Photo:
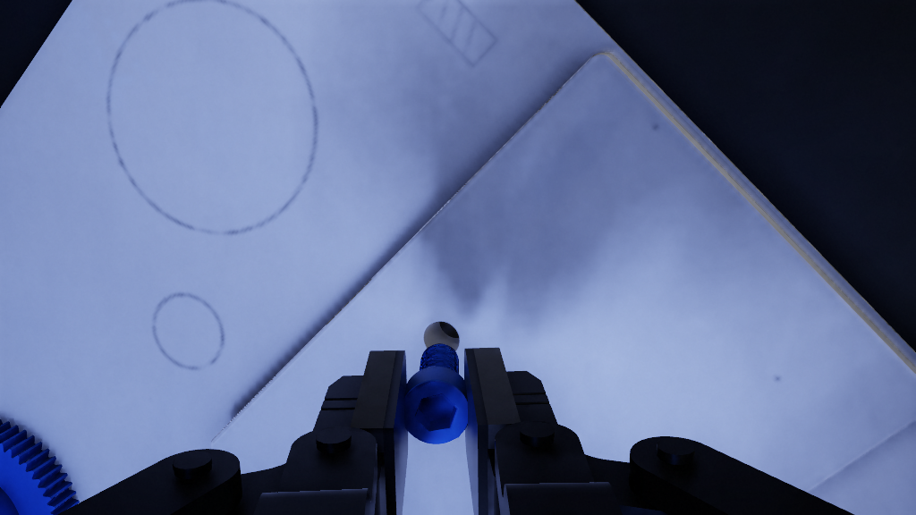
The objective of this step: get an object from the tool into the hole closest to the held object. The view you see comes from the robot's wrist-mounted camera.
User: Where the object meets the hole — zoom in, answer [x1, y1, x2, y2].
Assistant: [360, 250, 560, 450]
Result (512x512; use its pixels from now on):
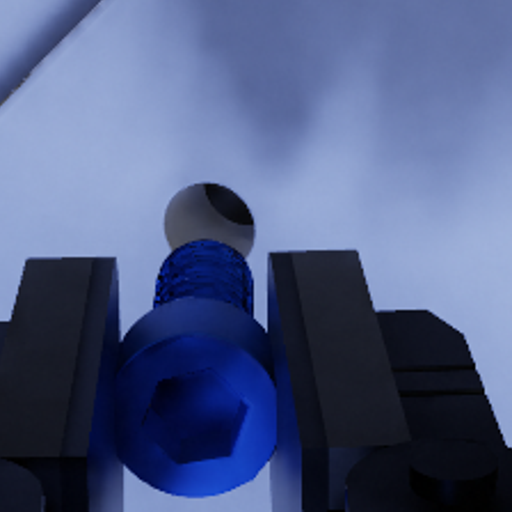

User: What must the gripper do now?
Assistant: Tilt the object's tail end 14 degrees left, pivoting on its leading end. Shift the object 5.4 mm left and 2.6 mm down in the image. Then guide it straight in.

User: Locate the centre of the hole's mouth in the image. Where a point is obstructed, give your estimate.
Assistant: (208, 228)

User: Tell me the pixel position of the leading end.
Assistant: (205, 283)

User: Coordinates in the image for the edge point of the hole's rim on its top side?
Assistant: (208, 183)

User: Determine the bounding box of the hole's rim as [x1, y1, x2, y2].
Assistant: [164, 183, 253, 272]

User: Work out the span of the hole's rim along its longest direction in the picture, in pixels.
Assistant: 94

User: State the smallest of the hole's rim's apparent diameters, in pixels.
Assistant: 84

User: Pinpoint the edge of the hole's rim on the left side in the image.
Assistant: (163, 224)

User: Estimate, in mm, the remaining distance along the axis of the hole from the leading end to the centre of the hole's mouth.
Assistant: 20.4 mm

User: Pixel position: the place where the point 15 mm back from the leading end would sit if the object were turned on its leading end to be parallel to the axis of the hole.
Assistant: (153, 350)

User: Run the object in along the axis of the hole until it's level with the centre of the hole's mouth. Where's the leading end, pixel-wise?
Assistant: (263, 207)
